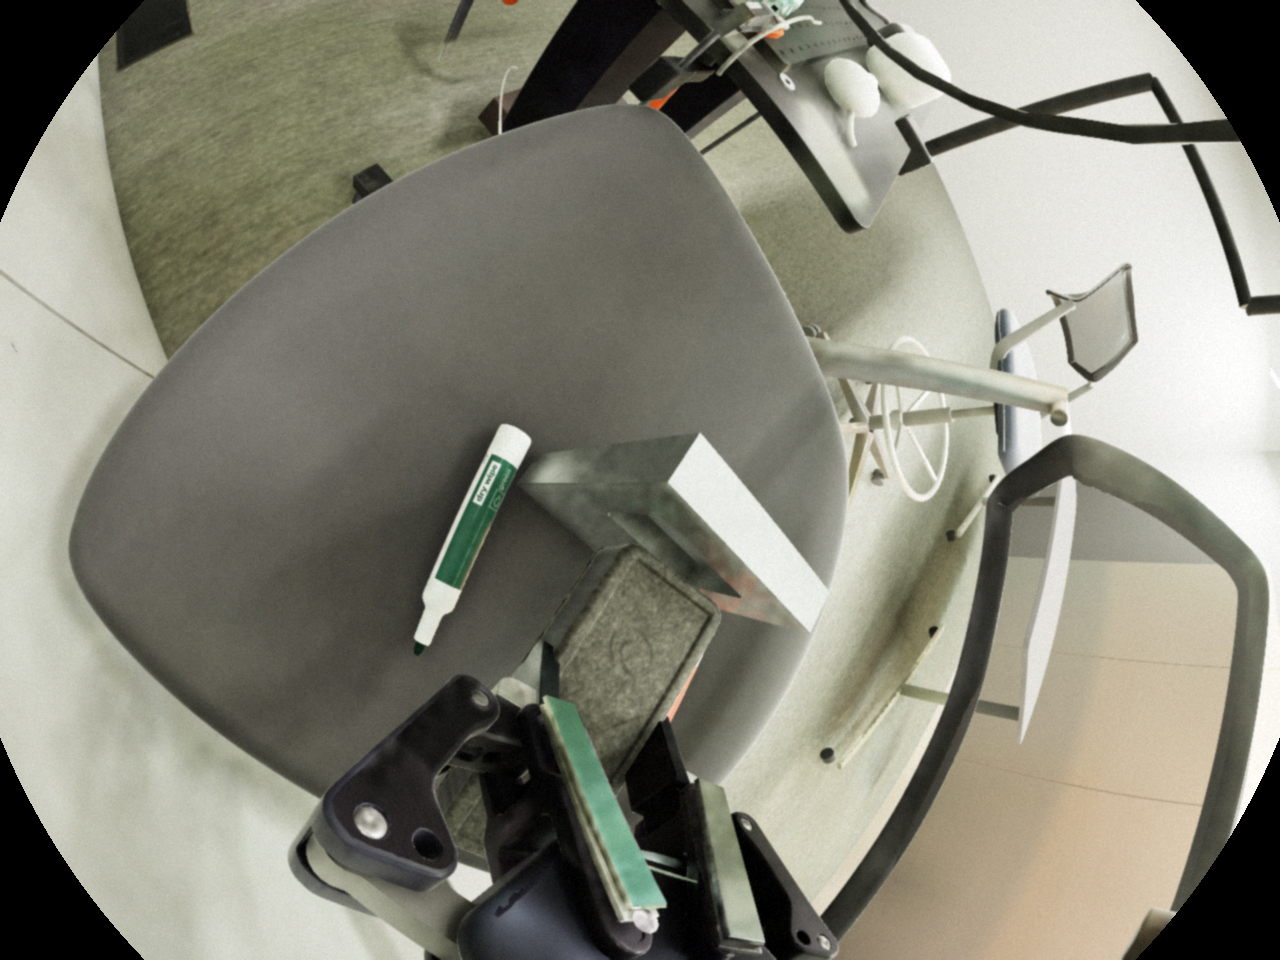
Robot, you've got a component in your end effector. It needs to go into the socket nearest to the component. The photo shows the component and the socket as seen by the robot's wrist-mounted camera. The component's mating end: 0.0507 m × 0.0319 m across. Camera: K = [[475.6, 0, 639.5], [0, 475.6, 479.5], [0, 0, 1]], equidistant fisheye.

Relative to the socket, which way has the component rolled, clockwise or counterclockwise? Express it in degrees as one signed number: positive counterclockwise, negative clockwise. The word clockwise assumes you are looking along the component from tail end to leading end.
+11.3
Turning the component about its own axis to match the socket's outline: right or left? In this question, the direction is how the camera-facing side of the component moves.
Right
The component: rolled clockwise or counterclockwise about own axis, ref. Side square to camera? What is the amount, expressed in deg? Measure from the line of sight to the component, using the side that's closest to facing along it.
Clockwise, 25.4 degrees
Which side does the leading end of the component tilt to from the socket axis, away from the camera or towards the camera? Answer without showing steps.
Away
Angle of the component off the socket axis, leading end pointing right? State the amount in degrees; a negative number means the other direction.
-1.1
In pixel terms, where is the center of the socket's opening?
[674, 556]
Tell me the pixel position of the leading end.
[663, 574]
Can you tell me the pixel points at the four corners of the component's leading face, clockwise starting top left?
[604, 543], [638, 539], [724, 606], [681, 601]
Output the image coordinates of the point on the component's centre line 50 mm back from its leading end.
[595, 684]
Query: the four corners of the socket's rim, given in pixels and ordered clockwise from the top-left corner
[603, 511], [659, 516], [745, 599], [686, 585]
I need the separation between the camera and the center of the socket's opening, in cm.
18.8 cm
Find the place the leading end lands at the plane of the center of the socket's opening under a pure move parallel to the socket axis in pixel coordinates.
[674, 557]
